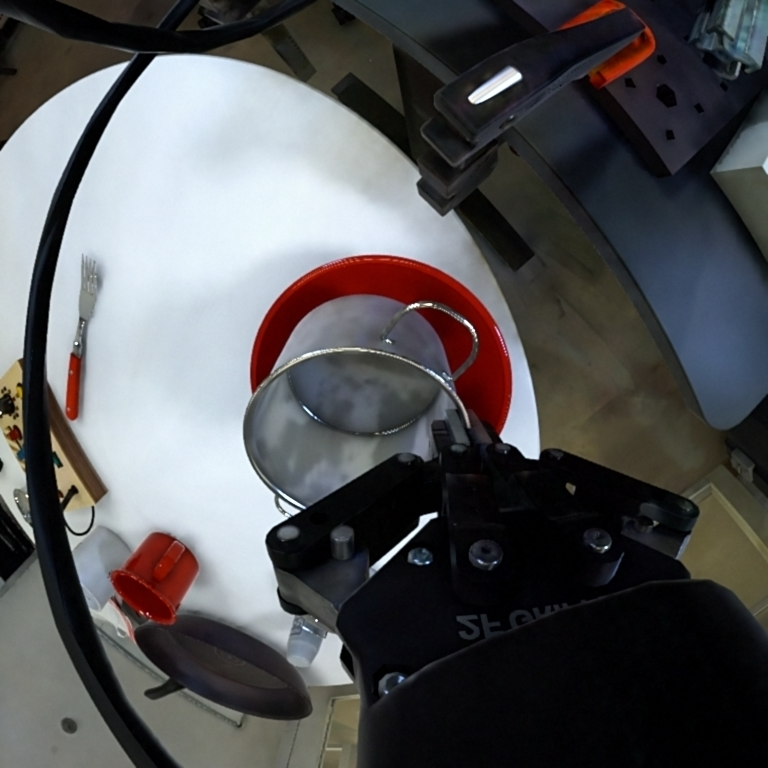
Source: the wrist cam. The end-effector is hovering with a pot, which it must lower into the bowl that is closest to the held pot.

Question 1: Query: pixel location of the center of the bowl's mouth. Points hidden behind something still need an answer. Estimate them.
x=375, y=394
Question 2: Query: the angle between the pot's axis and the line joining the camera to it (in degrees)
29°
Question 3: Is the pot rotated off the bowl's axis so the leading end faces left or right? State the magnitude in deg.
left, 8°
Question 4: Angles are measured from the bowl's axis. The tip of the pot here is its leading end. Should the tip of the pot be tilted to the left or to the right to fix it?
The tip should be tilted to the right.
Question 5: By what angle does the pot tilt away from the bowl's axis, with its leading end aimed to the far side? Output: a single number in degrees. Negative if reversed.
-7
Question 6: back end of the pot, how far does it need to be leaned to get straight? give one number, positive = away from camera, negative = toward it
-7°
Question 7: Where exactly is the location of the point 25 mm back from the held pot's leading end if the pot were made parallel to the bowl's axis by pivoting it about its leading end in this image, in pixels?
x=357, y=388
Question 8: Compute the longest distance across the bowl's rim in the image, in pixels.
251 px
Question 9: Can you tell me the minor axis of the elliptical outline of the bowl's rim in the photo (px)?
230 px
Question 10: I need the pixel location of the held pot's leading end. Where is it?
x=364, y=371
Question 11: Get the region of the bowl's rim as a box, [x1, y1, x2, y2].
[255, 264, 504, 496]
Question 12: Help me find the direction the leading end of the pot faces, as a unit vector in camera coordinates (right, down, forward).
[0.01, -0.52, 0.86]
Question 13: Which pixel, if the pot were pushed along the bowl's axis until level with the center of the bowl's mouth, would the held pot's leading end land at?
x=367, y=365
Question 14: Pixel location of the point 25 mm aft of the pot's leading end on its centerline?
x=362, y=396
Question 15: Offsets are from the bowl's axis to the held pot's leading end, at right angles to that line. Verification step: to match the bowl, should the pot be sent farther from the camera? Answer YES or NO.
YES
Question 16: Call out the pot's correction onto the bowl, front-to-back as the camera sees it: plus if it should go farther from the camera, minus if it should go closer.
+15.2 mm
